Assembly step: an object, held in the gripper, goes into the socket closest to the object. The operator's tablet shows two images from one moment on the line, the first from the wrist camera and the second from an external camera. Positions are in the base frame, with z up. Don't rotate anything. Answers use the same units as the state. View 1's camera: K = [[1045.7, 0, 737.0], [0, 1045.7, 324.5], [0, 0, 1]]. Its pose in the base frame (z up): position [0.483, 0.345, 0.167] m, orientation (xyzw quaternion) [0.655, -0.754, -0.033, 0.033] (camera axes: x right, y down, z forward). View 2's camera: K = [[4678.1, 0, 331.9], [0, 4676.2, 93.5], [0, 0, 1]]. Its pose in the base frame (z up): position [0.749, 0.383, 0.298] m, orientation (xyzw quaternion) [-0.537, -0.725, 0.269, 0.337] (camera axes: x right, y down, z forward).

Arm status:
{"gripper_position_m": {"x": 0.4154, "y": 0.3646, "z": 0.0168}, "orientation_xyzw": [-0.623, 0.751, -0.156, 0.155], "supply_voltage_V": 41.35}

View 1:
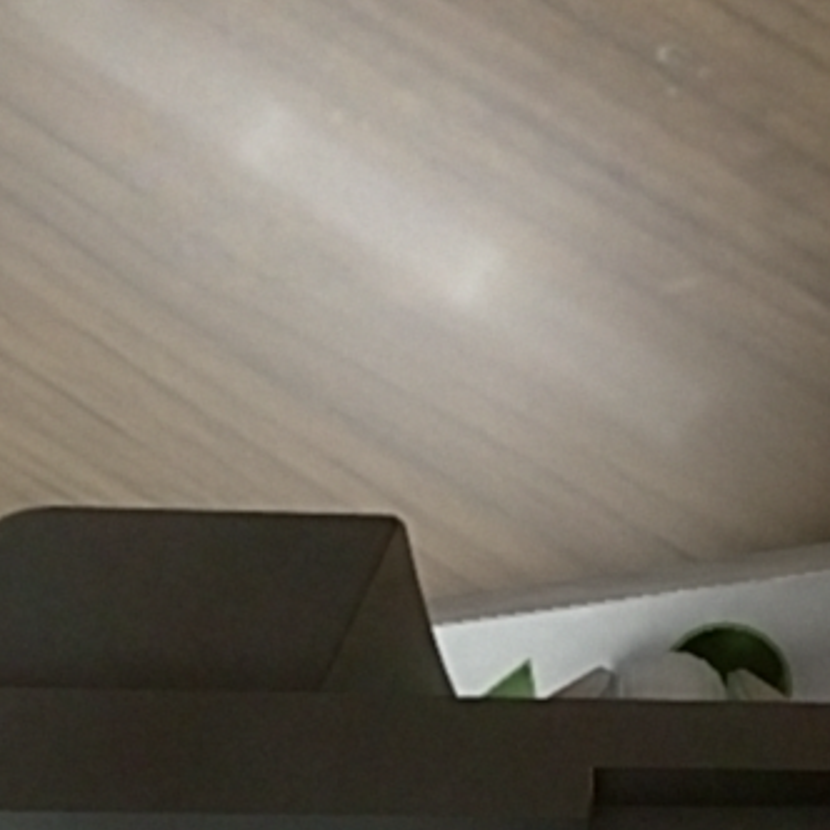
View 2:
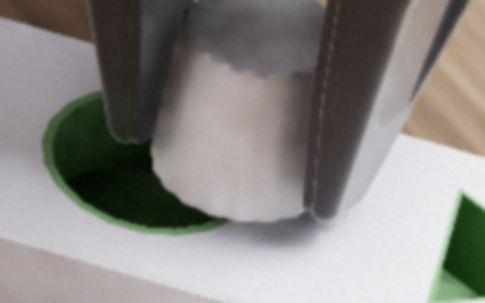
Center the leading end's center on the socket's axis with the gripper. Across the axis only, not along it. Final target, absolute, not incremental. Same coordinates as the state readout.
{"x": 0.4165, "y": 0.3561, "z": 0.0168}
